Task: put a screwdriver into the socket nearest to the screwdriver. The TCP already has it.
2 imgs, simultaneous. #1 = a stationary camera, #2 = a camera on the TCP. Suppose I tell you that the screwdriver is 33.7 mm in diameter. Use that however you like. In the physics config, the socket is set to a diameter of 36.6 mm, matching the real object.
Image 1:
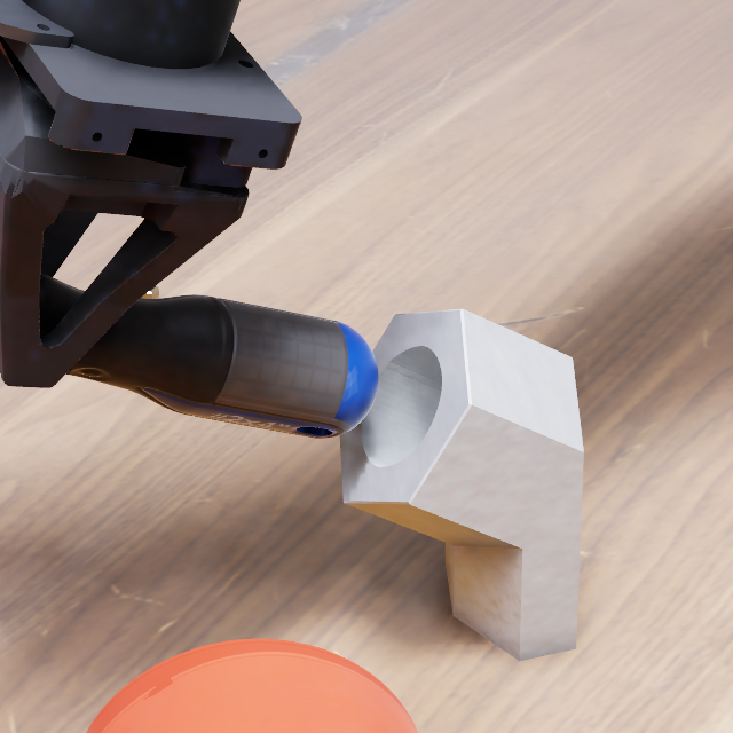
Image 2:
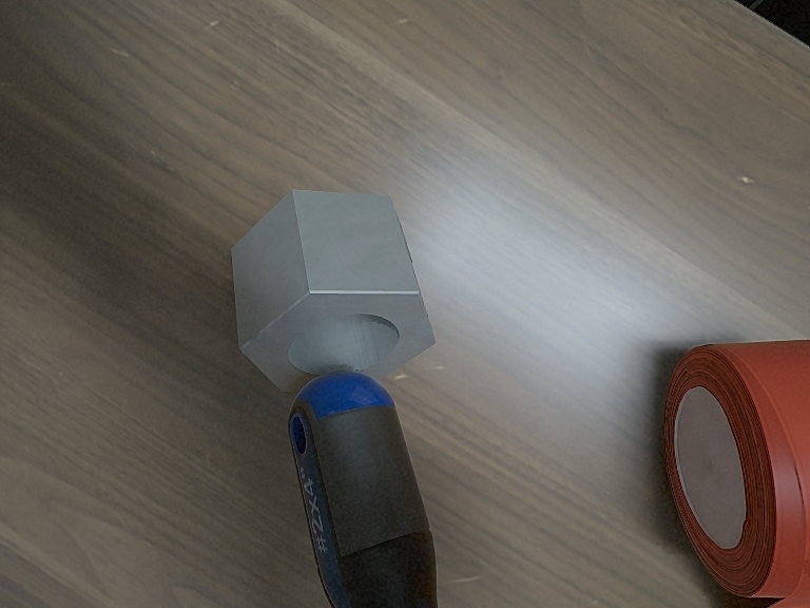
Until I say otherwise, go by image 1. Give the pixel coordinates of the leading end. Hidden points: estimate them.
(368,387)

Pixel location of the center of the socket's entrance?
(401,406)

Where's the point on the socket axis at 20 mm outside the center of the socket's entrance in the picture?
(345,383)

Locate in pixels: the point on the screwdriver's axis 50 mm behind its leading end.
(212,358)

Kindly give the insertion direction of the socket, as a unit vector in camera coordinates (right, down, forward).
[0.79, 0.33, 0.52]

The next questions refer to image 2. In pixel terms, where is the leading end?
(331,376)

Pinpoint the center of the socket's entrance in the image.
(344,346)

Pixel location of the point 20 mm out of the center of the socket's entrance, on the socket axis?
(355,401)

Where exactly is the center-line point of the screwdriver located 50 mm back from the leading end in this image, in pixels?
(371,538)

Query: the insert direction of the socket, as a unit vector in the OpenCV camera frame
[-0.23, -0.80, 0.55]

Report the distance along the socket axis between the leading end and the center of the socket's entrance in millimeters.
9 mm

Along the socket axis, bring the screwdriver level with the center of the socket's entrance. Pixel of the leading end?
(327,353)

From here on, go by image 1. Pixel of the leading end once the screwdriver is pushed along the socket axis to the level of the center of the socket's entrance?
(392,397)

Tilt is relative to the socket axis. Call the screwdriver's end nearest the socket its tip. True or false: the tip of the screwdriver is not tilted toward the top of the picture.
False

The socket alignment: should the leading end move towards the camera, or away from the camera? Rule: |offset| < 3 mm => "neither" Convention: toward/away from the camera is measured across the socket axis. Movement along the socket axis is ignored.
towards

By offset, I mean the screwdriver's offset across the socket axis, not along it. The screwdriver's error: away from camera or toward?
Away from the camera.

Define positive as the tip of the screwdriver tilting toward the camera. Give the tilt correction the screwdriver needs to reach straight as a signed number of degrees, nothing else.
-2

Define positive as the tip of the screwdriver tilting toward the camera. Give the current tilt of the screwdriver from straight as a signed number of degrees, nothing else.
2
